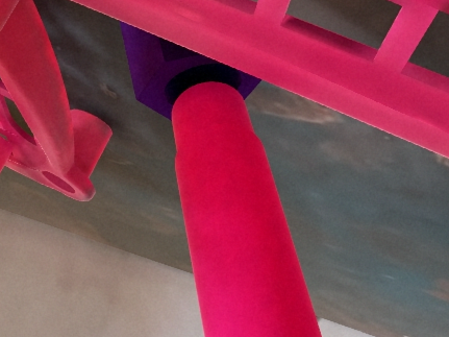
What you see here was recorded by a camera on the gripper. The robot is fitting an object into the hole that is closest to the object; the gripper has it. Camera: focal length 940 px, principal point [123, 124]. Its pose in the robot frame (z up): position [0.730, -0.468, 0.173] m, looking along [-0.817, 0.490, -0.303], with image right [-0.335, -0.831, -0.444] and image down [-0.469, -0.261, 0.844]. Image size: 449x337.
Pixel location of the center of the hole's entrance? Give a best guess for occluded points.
[202, 87]
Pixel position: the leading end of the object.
[208, 111]
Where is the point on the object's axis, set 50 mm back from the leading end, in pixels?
[234, 219]
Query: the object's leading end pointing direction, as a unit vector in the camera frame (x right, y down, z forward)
[-0.06, -0.58, 0.82]
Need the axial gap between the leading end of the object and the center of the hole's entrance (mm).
7 mm
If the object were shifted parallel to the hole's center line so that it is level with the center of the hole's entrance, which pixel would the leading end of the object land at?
[203, 92]
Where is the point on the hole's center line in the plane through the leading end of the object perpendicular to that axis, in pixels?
[207, 106]
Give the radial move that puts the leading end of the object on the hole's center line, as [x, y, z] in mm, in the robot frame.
[3.0, -0.6, -0.3]
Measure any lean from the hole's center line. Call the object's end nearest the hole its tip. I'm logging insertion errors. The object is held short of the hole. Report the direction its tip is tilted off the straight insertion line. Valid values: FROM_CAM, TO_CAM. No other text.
FROM_CAM
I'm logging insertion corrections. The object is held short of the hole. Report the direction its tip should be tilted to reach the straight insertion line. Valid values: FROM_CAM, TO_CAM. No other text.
TO_CAM
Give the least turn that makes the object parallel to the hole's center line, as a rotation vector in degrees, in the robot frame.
[-3, -19, -15]
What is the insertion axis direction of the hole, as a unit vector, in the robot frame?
[0.04, 0.61, -0.79]
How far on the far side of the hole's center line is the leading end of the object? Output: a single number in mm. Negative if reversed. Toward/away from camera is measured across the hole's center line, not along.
3
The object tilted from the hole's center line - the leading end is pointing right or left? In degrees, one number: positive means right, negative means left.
0.5
